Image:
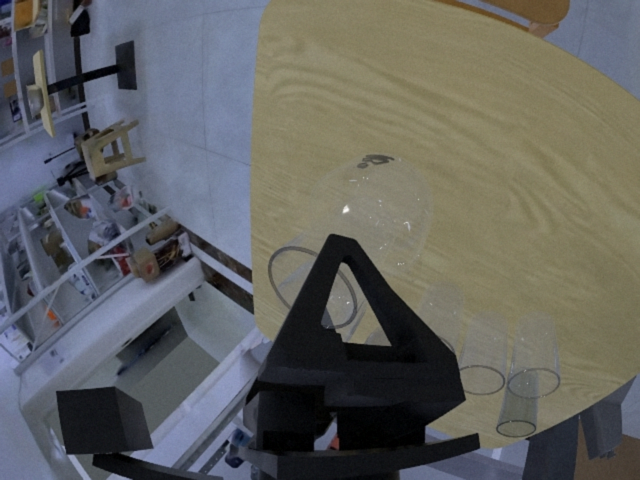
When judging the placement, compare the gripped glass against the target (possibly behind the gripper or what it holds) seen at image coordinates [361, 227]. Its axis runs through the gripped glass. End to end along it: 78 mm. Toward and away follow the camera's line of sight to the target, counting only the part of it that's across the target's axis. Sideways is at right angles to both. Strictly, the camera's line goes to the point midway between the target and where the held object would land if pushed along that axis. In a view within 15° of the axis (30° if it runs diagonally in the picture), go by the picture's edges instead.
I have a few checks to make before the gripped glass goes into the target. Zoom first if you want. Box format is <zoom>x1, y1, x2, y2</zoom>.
<zoom>270, 70, 510, 310</zoom>
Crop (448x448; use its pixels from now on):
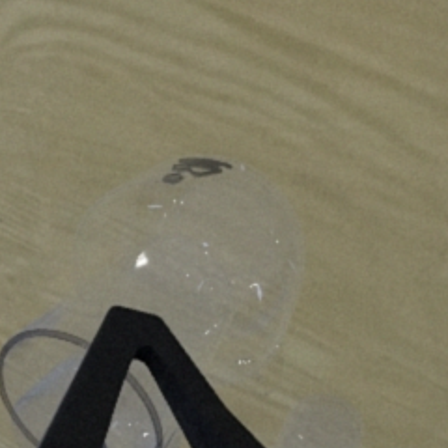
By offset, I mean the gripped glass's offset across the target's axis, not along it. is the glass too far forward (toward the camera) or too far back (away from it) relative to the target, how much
too far forward, 6.9 mm
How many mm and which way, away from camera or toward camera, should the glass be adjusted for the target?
6.9 mm away from the camera.
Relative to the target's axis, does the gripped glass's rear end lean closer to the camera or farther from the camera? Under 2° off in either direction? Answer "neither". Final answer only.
neither
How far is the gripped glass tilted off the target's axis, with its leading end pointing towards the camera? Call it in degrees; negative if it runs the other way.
-1
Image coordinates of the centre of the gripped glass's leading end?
(178, 287)
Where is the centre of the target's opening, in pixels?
(171, 294)
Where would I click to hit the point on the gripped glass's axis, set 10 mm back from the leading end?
(168, 299)
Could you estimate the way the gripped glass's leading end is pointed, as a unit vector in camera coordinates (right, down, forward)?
[0.50, -0.50, 0.71]
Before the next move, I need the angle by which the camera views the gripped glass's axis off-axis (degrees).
36
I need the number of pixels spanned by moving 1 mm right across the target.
2.5
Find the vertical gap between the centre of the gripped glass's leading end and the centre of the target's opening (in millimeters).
2.5
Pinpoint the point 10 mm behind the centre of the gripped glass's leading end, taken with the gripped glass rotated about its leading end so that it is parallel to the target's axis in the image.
(168, 299)
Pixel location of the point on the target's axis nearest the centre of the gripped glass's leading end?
(169, 297)
